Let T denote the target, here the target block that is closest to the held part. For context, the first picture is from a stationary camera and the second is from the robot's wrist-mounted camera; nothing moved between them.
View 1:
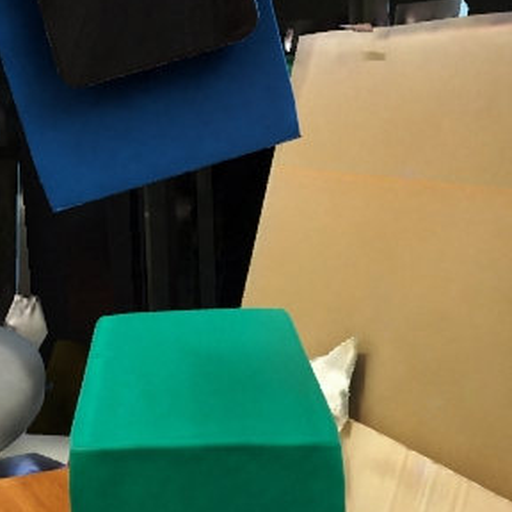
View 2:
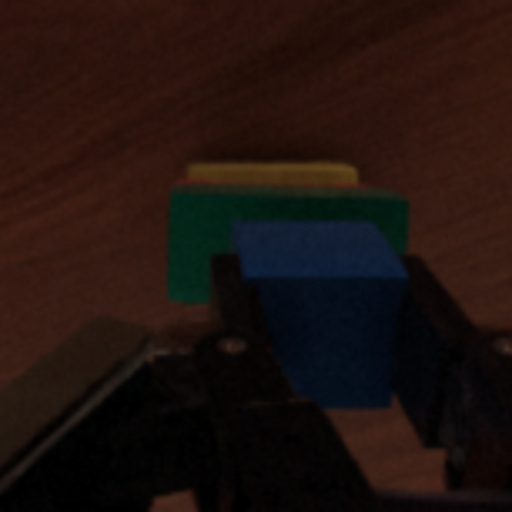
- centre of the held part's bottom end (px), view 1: (171, 153)
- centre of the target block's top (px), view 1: (195, 362)
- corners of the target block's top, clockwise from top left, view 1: (96, 312), (288, 305), (350, 439), (62, 444)
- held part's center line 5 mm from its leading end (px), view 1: (159, 114)
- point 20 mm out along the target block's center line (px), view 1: (190, 207)
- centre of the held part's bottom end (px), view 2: (296, 281)
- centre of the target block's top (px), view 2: (285, 252)
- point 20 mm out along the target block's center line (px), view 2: (293, 266)
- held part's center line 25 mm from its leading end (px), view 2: (318, 336)
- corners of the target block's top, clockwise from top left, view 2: (168, 192), (412, 197), (403, 312), (166, 303)
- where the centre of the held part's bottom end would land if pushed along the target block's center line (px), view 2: (286, 260)
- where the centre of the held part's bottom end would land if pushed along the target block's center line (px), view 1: (179, 363)
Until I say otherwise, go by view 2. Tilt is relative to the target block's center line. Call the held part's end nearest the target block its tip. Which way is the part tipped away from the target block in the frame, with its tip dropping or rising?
rising
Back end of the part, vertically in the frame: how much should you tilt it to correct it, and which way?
14°, up
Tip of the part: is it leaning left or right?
Left.
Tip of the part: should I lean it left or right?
Right.
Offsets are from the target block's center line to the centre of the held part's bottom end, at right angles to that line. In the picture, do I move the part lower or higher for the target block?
Move it higher in the picture.
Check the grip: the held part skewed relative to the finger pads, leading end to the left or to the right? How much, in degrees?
0°
